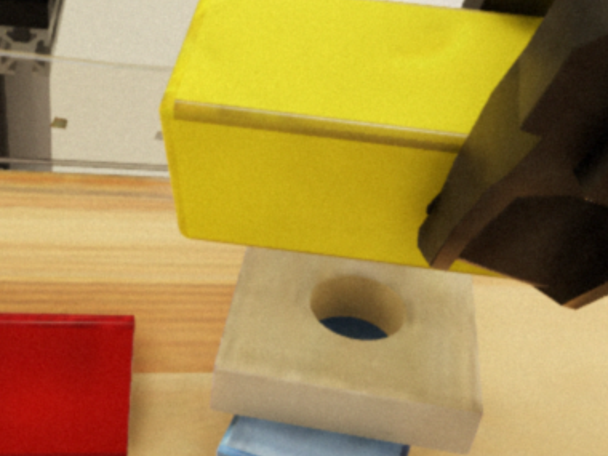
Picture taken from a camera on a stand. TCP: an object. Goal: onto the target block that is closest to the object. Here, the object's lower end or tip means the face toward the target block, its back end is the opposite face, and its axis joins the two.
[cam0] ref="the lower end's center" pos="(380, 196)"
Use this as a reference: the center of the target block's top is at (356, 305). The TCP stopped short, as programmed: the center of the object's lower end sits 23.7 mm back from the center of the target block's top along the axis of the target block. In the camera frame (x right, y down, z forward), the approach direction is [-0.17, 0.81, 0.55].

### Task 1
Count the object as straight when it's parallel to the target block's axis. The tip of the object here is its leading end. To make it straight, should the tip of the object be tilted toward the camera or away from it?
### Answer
The tip should be tilted 18° toward the camera.

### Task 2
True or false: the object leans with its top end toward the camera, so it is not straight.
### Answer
True

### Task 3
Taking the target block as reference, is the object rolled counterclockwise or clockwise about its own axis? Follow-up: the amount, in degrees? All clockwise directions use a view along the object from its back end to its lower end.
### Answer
1 deg clockwise

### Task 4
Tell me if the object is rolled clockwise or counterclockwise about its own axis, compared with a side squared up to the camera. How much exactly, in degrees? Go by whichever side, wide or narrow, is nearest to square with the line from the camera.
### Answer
1 deg clockwise
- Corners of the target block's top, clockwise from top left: (252, 218), (473, 257), (485, 414), (209, 367)
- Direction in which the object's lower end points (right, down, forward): [-0.05, 0.62, 0.79]
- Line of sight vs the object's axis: 40 deg
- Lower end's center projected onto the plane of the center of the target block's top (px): (356, 307)
